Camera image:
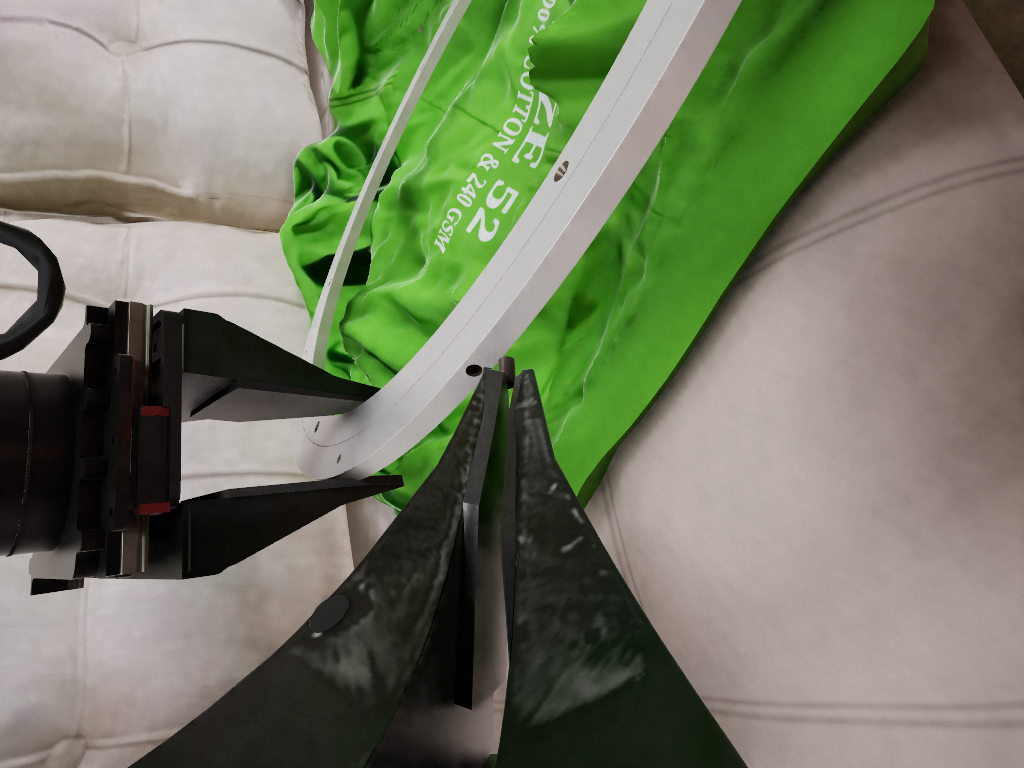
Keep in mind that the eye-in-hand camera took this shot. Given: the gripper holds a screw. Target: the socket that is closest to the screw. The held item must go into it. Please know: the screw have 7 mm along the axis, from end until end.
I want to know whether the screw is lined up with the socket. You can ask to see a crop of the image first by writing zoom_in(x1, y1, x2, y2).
zoom_in(440, 290, 570, 420)
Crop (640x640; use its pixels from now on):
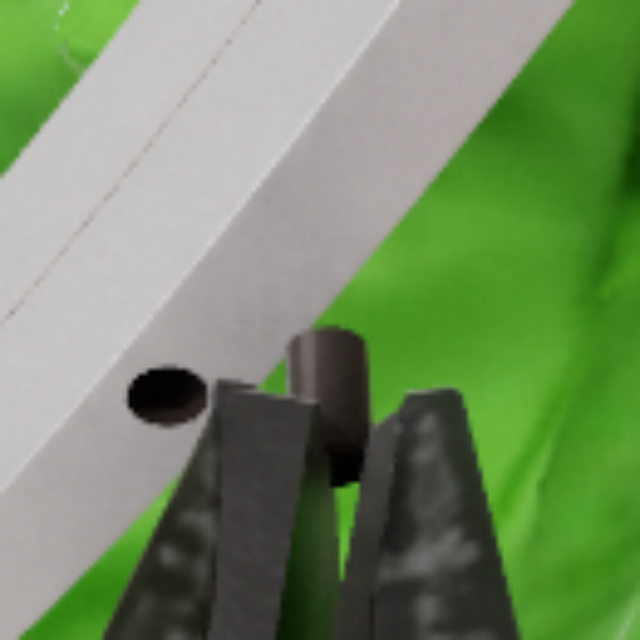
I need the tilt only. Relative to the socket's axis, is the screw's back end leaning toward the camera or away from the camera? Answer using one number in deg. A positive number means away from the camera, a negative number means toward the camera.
13
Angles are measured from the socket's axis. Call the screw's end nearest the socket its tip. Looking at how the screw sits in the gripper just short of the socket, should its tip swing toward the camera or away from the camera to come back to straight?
Its tip should swing 13° away from the camera.
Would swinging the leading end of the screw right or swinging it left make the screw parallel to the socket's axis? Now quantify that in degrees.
1° left
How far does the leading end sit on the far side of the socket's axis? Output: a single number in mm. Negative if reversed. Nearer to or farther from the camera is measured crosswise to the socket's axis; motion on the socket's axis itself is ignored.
-6.4
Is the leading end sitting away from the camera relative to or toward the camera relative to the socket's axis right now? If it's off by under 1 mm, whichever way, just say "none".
Toward
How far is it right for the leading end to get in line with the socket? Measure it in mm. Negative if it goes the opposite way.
-8.4
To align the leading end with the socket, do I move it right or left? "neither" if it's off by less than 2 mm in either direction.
Left
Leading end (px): (326, 349)
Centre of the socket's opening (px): (168, 396)
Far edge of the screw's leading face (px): (327, 372)
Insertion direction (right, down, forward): [-0.07, -0.71, 0.70]
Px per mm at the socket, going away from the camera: 13.5
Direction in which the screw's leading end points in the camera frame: [-0.06, -0.85, 0.53]
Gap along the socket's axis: 4.0 mm
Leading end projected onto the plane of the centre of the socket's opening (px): (321, 297)
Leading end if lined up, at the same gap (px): (170, 449)
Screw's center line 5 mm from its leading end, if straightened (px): (333, 417)
